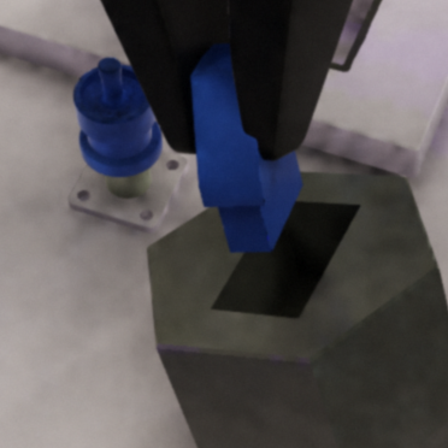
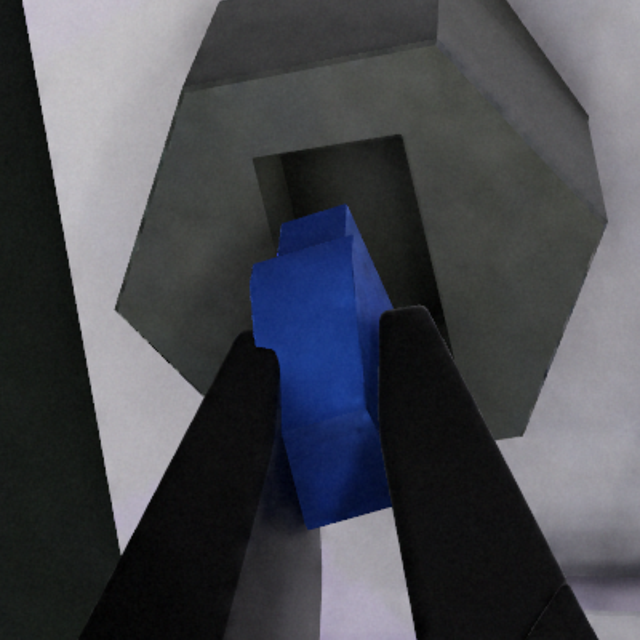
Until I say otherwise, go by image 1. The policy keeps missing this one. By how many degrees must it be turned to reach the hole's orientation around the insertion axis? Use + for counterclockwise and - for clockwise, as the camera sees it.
-9°

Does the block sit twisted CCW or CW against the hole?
It sits twisted 9° CCW.

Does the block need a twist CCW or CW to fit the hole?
It needs a 9° twist CW.

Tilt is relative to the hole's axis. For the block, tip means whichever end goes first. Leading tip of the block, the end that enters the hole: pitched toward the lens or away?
Toward the lens

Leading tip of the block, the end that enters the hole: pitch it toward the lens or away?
Away

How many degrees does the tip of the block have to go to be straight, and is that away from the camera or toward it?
5°, away from the camera

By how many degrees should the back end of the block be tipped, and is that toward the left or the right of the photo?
3°, toward the left.

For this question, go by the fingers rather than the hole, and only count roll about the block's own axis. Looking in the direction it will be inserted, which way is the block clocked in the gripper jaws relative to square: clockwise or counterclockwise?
Counterclockwise

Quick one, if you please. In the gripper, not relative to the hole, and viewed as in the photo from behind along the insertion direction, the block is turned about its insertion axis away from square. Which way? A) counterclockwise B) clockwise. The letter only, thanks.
A

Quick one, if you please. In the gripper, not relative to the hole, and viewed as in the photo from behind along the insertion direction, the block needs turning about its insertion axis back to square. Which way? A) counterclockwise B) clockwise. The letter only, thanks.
B

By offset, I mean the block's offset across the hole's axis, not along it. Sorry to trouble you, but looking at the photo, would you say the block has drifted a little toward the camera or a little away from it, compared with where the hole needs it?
toward

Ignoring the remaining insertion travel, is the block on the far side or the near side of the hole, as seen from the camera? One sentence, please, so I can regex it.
It is on the near side.

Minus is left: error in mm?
-1.0 mm
